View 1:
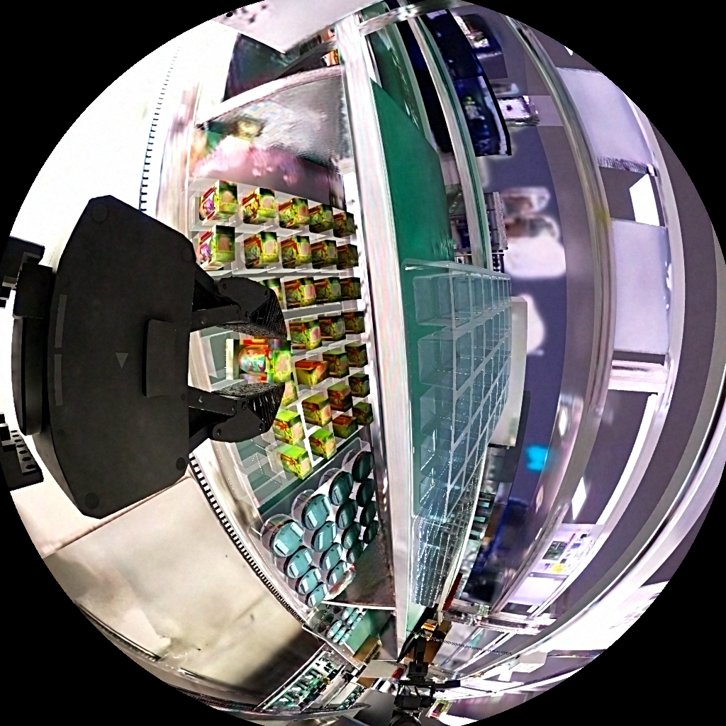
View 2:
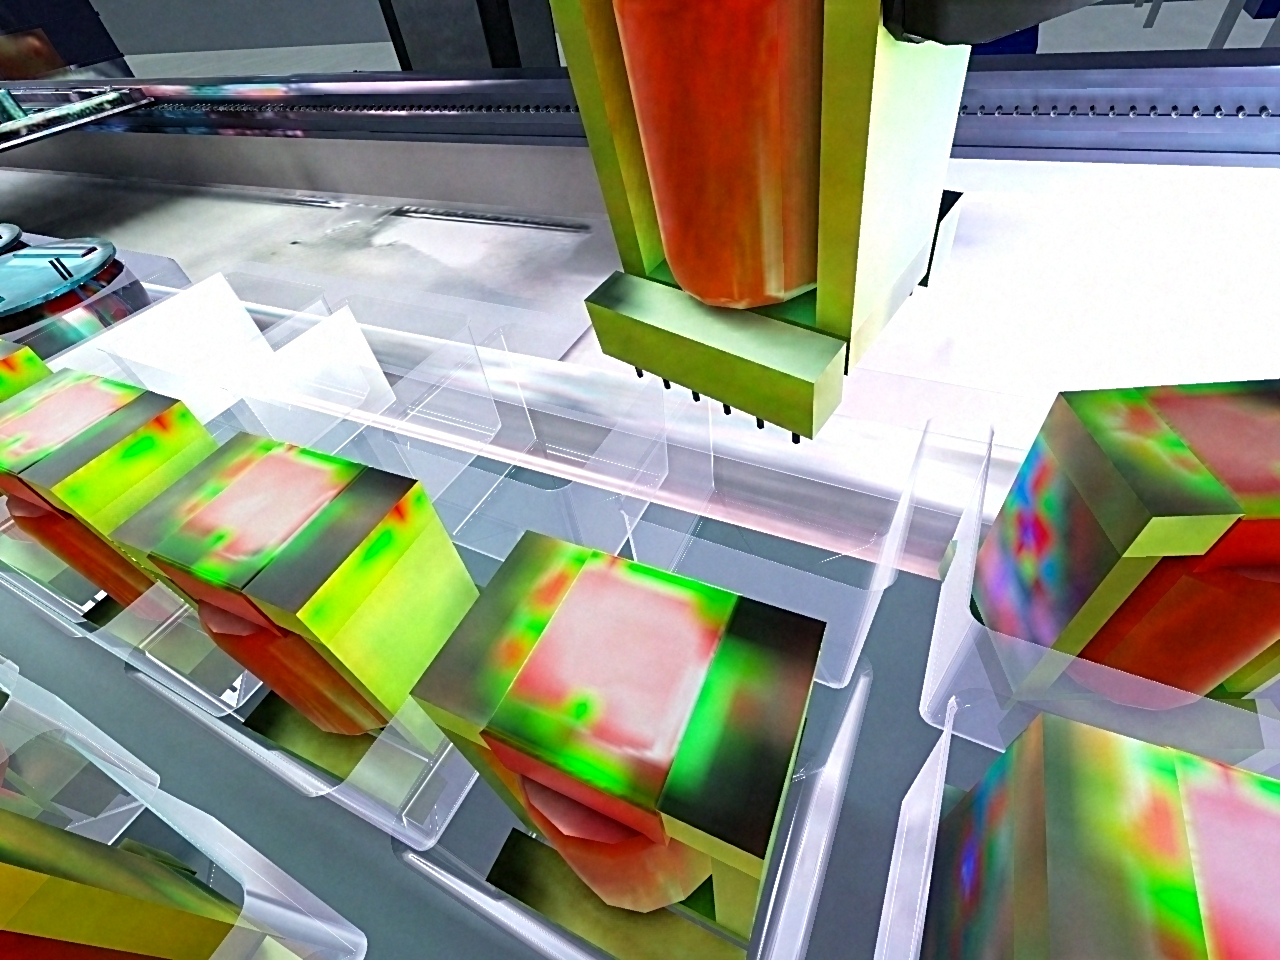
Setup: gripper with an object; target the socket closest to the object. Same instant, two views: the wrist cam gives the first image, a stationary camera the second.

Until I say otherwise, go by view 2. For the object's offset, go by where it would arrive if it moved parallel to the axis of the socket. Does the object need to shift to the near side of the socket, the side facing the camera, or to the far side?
near
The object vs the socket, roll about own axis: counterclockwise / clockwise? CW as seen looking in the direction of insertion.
clockwise
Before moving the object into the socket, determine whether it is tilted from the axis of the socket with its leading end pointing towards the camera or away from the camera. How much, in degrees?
away, 9°
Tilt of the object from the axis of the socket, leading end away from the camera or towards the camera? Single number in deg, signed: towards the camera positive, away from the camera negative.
-9
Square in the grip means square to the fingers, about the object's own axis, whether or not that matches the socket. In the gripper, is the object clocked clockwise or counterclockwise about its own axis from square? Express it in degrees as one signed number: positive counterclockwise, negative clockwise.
2
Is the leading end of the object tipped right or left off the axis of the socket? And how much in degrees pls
right, 5°
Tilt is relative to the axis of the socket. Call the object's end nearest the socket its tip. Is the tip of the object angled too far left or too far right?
Too far right
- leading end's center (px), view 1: [238, 358]
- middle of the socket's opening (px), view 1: [231, 353]
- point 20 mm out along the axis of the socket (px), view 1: [242, 353]
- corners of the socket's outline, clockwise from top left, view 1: [208, 336], [245, 327], [252, 368], [217, 380]
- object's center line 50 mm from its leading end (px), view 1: [280, 360]
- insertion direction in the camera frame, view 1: [-0.84, -0.06, 0.54]
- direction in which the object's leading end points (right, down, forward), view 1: [-0.93, -0.04, 0.38]
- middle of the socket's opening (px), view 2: [780, 453]
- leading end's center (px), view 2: [773, 335]
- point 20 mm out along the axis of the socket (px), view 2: [789, 344]
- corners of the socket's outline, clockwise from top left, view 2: [708, 360], [937, 403], [890, 596], [607, 508]
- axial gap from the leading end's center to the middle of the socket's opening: 18 mm
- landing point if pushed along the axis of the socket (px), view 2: [767, 433]
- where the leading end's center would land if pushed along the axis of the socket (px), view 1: [228, 357]
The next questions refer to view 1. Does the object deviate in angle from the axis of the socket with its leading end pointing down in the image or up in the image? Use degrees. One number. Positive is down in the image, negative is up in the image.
1
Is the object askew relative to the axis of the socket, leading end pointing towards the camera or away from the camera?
towards
